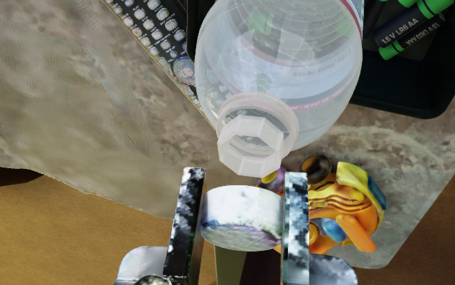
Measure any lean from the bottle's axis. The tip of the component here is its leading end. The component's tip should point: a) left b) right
b
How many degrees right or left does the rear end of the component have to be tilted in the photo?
10° left.
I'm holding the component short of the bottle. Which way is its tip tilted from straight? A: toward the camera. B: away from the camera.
A
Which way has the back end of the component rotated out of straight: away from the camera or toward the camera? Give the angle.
Away from the camera, 12°
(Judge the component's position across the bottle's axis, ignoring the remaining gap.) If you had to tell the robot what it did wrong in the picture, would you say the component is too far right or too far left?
I'd say it's too far right.
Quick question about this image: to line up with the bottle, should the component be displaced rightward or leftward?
It should be displaced leftward.
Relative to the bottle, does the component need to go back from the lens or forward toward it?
Forward toward the lens, 6.3 mm.
